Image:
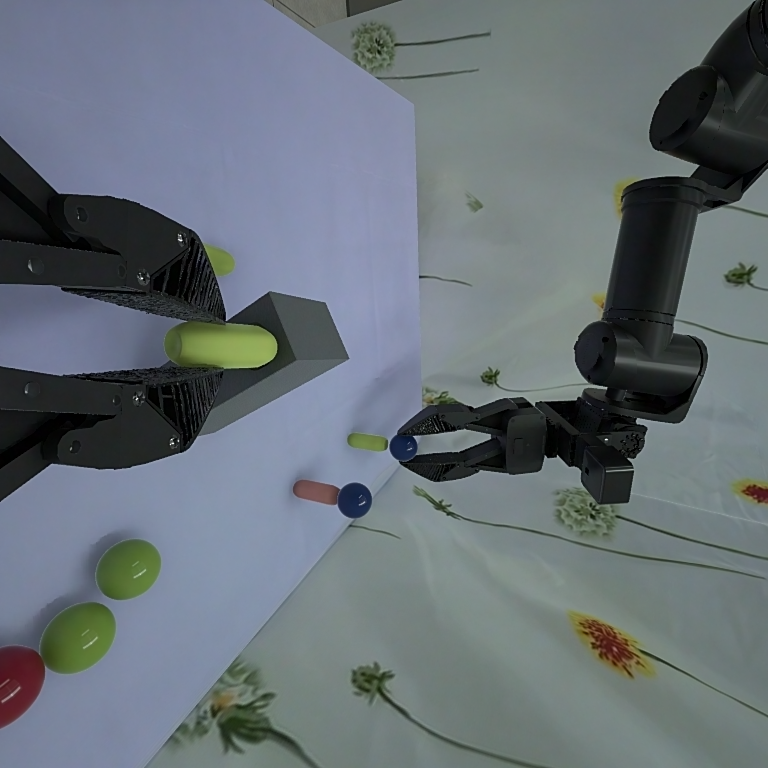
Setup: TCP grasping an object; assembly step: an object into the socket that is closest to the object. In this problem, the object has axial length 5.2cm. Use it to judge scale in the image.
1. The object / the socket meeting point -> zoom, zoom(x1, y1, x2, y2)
zoom(140, 270, 330, 460)
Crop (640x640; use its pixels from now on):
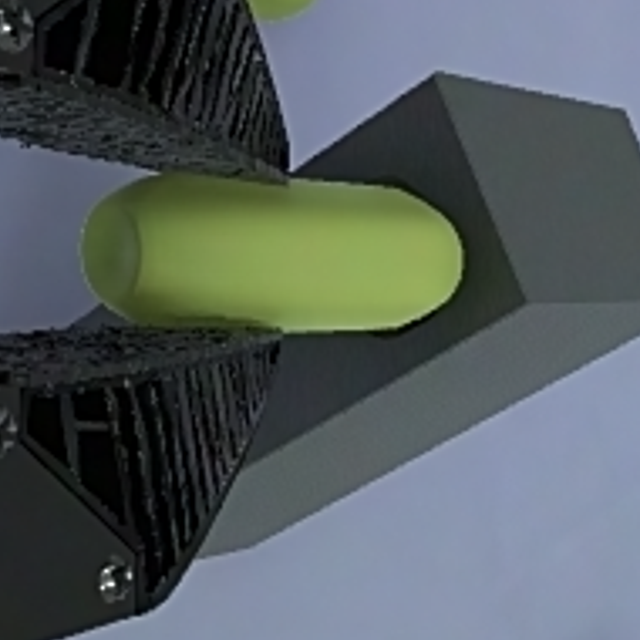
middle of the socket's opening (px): (386, 257)
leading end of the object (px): (433, 259)
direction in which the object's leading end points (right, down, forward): [0.52, -0.05, 0.85]
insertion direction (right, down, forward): [0.41, -0.07, 0.91]
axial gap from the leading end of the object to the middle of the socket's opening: 1.0 mm
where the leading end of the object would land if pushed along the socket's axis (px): (437, 259)
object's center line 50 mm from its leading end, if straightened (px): (161, 253)
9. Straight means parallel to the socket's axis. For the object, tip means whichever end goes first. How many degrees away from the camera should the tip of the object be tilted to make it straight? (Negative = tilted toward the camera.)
7.3°
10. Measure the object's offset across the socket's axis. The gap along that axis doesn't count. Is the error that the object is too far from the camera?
No
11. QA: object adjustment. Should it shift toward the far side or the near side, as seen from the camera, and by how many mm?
Far side, 9.9 mm
